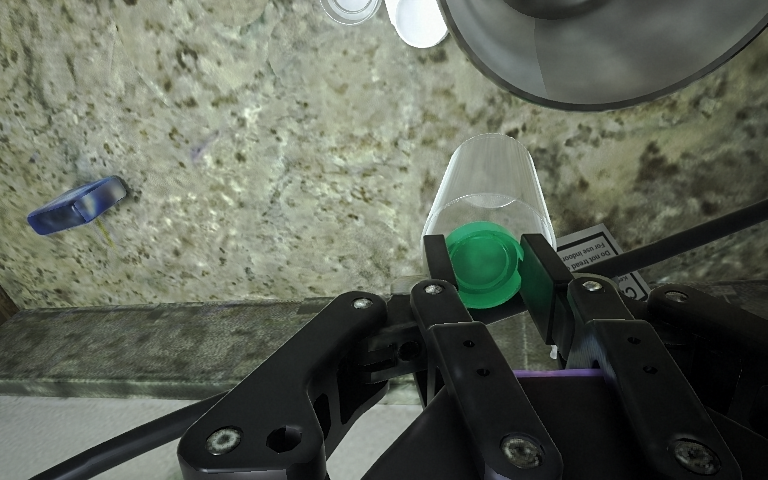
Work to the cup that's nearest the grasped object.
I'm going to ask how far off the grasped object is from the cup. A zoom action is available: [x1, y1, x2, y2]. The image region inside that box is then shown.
[320, 50, 610, 340]
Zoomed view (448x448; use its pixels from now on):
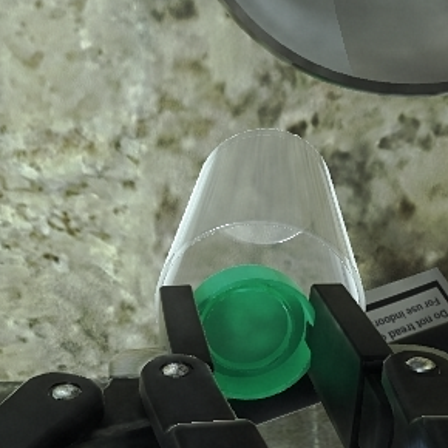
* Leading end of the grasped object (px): (245, 323)
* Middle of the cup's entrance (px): (256, 312)
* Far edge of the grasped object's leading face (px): (243, 380)
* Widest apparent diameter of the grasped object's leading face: 131 px
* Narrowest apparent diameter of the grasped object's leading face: 115 px
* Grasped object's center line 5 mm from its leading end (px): (248, 332)
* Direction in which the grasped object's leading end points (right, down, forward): [0.01, -0.38, 0.92]
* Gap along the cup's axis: 16 mm
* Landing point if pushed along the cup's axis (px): (247, 287)

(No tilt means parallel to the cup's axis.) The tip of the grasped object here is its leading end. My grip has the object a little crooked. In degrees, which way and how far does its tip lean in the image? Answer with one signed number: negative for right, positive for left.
11°

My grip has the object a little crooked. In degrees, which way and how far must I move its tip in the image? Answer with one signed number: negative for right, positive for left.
-11°

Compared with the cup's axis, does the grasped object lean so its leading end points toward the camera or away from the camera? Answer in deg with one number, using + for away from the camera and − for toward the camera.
10

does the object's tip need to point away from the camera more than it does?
no

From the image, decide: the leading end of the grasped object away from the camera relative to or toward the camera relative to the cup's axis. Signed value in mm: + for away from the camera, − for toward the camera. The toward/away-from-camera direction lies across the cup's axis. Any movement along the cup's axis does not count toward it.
-7

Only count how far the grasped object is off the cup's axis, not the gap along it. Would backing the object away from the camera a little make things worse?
No
